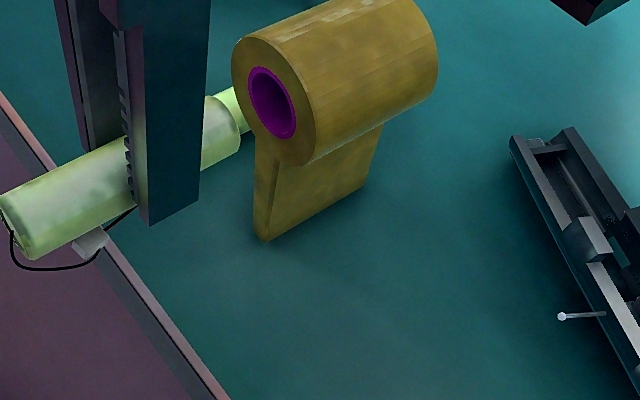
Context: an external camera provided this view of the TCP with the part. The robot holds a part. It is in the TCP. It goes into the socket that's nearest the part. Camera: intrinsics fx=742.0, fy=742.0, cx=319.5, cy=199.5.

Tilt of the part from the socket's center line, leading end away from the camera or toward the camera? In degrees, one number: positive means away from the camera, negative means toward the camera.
-1
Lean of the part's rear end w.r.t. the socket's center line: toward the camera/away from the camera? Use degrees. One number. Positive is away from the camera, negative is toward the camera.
1
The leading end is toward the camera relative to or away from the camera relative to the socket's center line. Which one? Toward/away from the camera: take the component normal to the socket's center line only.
Away
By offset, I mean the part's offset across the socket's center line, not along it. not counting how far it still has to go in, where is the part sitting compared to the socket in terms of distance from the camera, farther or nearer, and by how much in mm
farther, 5 mm
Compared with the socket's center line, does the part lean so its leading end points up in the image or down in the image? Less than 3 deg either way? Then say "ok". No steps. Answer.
ok
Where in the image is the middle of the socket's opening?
(271, 103)
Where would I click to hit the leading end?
(224, 122)
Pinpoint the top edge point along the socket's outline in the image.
(256, 73)
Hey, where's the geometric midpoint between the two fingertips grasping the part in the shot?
(139, 169)
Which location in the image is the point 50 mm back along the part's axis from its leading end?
(20, 226)
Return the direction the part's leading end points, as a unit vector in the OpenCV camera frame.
[0.76, -0.46, 0.45]
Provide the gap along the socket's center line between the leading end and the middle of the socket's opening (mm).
10 mm
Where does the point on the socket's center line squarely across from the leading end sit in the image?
(234, 121)
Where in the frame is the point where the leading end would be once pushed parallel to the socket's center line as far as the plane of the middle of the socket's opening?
(261, 105)
